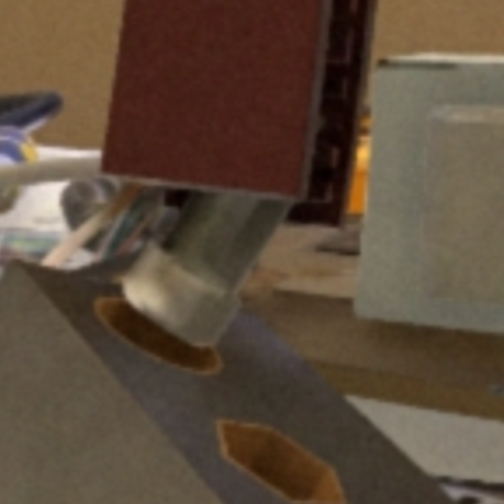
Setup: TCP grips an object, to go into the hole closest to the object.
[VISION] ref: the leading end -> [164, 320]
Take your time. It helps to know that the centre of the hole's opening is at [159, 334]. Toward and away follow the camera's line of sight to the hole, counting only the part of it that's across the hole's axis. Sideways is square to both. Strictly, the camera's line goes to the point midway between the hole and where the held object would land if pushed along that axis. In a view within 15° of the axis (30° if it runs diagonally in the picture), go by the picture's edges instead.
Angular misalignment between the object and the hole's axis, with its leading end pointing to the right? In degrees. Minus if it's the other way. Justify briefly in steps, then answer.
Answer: Leading end at [164, 320]
10 mm back along its center line: [214, 244]
If it were straight, that would be at [204, 240]
The difference has a component of 9.9 px to the right
At about 8.94 px/mm, that's 9.9 / 8.94 = 1.1 mm
Its tail end leans asin(1.1 / 10) = 6° that way, so its leading end points to the left
Answer: -6
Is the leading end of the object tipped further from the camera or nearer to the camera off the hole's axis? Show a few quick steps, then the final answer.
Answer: If it were straight, the object would be seen about 73° from end-on
It's seen about 82° from end-on
Its tail end leans 82 - 73 = 9° further from the camera, so its leading end points nearer to the camera
Answer: Nearer
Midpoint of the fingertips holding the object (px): [229, 194]
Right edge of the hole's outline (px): [217, 365]
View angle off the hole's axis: 73°
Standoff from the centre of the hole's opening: 1.9 mm
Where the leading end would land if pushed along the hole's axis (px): [156, 334]
